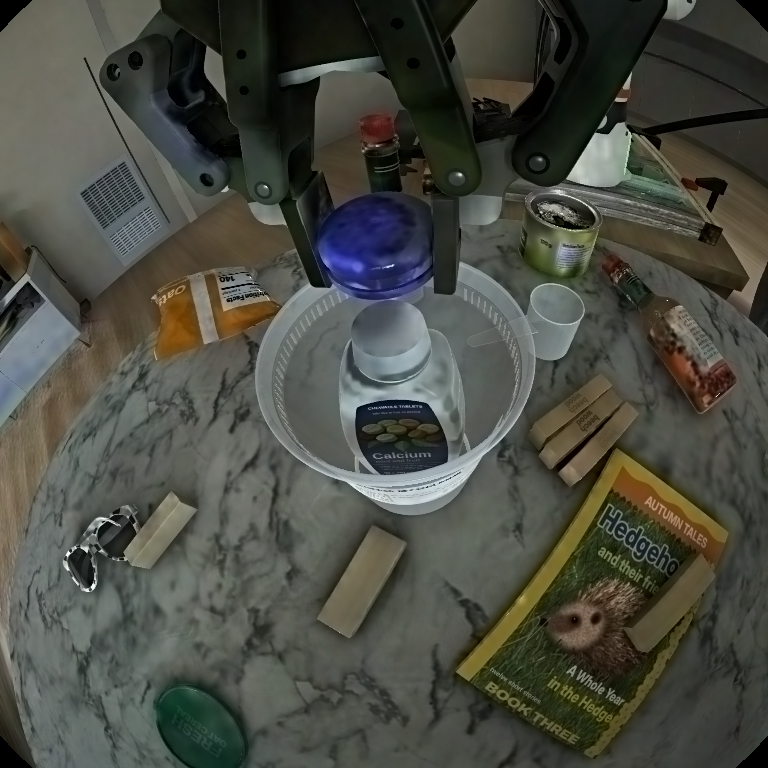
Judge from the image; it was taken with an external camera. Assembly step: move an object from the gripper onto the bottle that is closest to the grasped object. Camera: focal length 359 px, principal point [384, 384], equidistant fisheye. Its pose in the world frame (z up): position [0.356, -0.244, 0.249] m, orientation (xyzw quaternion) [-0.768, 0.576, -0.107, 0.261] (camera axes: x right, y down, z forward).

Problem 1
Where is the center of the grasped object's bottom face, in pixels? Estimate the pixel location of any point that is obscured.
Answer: [383, 255]
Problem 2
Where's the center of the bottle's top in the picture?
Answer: [387, 326]
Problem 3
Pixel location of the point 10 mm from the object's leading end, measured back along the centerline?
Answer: [378, 234]
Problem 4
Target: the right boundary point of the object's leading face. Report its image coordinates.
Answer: [440, 245]
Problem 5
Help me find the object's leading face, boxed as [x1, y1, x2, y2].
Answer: [327, 220, 442, 300]
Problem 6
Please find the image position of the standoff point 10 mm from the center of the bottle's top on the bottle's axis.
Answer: [384, 309]
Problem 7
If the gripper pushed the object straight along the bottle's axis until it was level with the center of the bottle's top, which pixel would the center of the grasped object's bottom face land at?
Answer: [394, 319]
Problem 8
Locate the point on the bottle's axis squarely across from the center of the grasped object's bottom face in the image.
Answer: [375, 263]
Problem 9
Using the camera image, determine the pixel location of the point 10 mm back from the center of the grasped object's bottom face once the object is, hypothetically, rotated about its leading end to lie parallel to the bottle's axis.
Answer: [379, 232]
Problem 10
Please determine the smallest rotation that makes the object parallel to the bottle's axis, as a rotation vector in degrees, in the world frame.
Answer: [-1, 6, 0]
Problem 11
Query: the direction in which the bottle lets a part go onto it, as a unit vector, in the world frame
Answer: [0.00, 0.00, -1.00]
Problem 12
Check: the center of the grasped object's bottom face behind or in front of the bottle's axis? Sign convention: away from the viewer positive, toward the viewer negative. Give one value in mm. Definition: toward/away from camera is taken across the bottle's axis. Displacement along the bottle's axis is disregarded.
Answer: 3.2
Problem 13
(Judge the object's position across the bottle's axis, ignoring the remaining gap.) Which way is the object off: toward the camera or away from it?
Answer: Away from the camera, 3.2 mm.
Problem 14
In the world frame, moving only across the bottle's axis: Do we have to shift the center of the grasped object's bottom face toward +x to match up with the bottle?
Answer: no
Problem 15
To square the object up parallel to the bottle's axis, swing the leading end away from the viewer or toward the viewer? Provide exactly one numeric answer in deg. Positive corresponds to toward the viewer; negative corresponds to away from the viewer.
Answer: 5
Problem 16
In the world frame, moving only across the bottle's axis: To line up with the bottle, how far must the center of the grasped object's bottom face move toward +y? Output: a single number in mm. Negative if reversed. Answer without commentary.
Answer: 1.6
